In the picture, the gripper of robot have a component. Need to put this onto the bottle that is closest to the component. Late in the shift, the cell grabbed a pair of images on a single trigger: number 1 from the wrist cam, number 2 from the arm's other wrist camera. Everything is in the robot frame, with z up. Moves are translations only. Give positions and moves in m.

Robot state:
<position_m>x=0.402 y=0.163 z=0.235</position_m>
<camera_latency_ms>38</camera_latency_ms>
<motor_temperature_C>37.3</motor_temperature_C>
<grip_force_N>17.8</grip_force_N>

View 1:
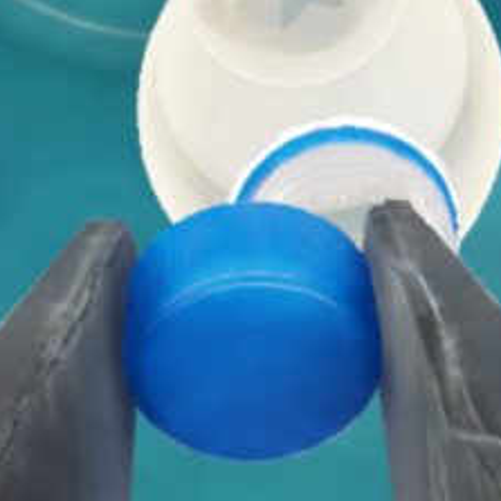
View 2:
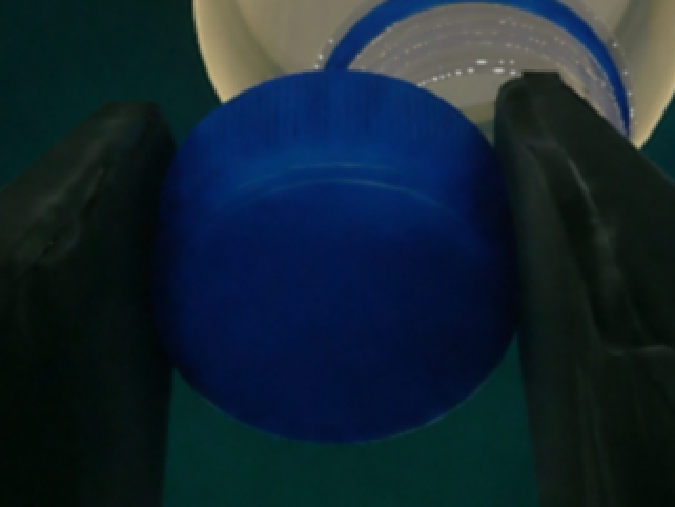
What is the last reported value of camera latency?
38 ms
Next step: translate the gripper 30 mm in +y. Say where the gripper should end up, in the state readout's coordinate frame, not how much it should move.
x=0.402 y=0.193 z=0.235
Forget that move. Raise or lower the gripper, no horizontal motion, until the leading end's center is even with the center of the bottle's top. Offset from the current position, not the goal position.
x=0.000 y=0.000 z=-0.004
